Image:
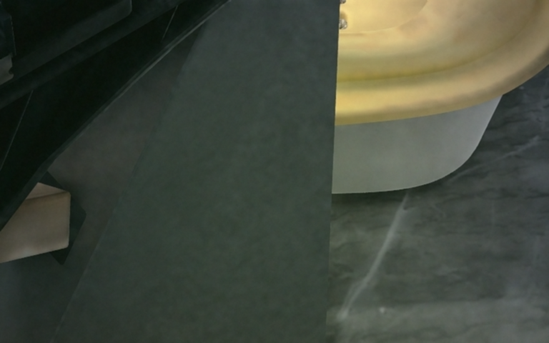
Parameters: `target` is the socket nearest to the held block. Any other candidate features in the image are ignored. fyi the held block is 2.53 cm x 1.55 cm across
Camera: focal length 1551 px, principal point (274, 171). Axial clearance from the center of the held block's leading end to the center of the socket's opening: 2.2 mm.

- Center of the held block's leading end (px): (38, 209)
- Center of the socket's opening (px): (45, 208)
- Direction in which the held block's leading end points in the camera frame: [0.64, -0.14, 0.76]
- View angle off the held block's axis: 49°
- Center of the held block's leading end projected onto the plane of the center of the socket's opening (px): (44, 209)
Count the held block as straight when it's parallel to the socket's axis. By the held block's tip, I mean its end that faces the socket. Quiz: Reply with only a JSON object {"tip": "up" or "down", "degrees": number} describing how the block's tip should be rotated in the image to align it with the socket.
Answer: {"tip": "down", "degrees": 5}
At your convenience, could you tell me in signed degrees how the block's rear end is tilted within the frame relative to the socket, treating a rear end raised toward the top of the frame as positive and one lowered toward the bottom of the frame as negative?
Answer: -5°
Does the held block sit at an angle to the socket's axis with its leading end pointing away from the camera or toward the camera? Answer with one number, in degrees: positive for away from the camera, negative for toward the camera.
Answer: 0
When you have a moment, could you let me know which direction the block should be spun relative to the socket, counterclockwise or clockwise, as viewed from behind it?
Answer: Clockwise
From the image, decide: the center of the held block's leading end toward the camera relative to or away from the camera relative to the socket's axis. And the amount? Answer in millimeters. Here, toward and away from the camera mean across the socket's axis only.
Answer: 0 mm
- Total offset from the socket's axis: 0 mm
